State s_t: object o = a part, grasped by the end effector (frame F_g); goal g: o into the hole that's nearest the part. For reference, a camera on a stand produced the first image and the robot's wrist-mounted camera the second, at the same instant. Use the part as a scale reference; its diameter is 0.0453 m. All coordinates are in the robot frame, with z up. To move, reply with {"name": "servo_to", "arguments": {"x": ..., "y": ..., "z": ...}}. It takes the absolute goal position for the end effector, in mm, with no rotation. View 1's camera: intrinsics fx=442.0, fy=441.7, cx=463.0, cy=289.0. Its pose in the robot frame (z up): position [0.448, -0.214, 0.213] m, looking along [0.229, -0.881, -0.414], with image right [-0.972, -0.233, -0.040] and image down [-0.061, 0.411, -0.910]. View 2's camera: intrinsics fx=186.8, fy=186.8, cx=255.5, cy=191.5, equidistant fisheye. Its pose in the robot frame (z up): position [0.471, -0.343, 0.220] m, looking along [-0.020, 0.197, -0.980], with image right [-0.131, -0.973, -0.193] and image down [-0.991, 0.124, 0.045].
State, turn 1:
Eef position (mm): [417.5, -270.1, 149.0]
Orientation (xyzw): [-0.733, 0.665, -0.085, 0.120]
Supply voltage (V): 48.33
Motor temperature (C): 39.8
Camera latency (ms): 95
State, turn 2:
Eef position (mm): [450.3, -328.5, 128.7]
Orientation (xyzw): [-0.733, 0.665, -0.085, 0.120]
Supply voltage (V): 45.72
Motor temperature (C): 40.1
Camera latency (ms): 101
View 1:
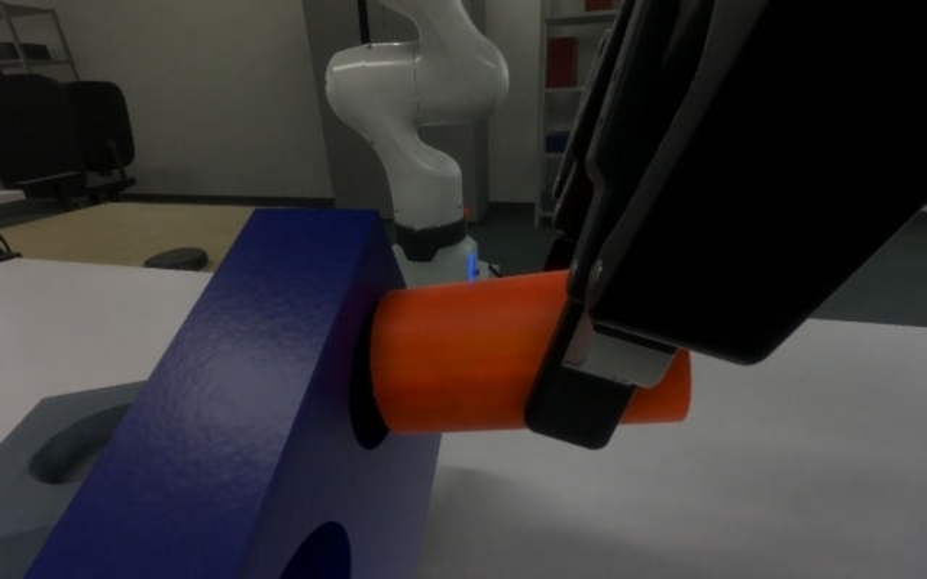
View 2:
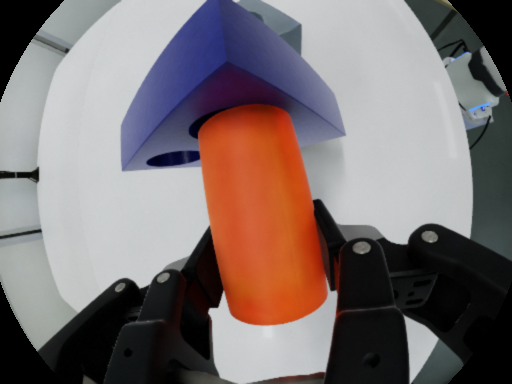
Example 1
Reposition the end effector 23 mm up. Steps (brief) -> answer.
Now at [450.3, -328.5, 128.7]
Move by [0.0, 0.0, 23.0]
x: 450.3 + 0.0 = 450.3
y: -328.5 + 0.0 = -328.5
z: 128.7 + 23.0 = 151.7
=> {"name": "servo_to", "arguments": {"x": 450.3, "y": -328.5, "z": 151.7}}
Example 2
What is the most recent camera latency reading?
101 ms
